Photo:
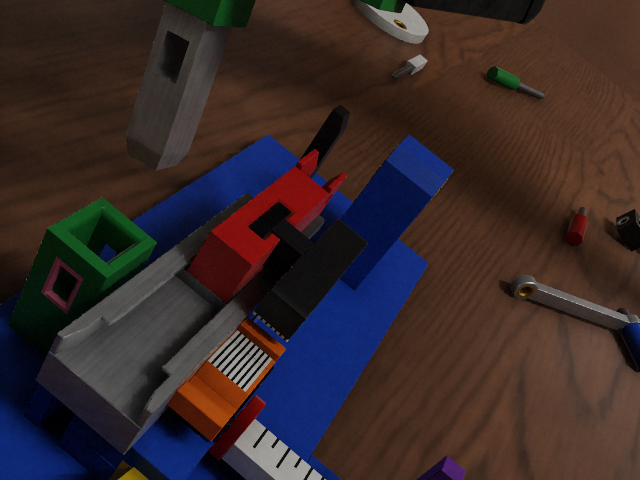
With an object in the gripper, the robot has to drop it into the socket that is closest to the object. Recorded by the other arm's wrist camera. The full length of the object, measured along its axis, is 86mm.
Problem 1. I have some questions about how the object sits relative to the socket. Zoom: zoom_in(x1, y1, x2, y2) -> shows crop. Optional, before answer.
zoom_in(0, 30, 360, 390)
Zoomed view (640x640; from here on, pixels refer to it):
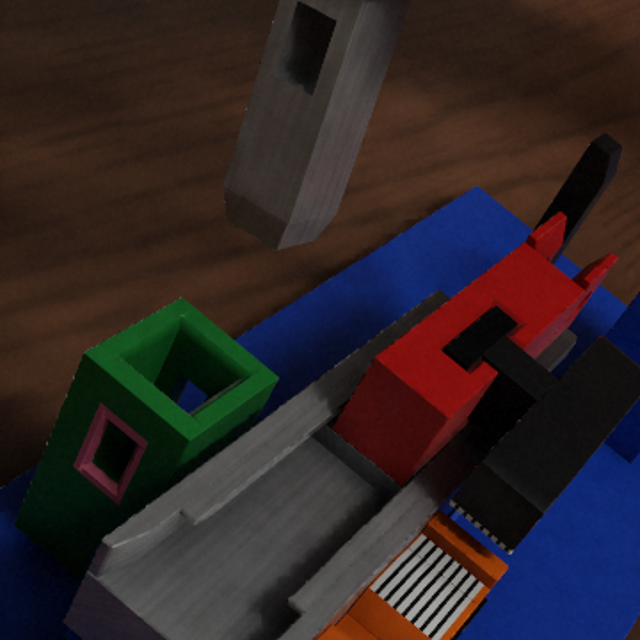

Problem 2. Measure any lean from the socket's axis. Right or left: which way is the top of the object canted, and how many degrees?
Left, 7 degrees

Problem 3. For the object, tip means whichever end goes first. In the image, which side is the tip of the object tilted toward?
Right

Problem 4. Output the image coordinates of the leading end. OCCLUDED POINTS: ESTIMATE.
x=270, y=231

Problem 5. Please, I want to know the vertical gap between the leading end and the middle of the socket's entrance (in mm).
30.0

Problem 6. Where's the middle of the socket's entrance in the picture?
x=186, y=364

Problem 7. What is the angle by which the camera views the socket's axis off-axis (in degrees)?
47

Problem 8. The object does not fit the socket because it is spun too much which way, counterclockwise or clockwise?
clockwise

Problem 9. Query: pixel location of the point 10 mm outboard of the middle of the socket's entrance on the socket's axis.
x=204, y=326

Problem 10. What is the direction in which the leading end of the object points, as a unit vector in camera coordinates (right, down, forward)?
[-0.38, 0.84, 0.39]

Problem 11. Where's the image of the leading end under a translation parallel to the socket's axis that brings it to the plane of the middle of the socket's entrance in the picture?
x=212, y=350

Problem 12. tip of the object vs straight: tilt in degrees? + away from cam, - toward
-14°

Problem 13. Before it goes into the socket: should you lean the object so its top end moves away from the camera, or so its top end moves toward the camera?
toward

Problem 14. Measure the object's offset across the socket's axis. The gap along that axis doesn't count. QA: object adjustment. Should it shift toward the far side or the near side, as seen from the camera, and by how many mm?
Near side, 6.2 mm

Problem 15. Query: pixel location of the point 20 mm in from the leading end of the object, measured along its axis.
x=306, y=122

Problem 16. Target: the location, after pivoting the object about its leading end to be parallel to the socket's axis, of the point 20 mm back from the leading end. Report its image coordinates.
x=315, y=140
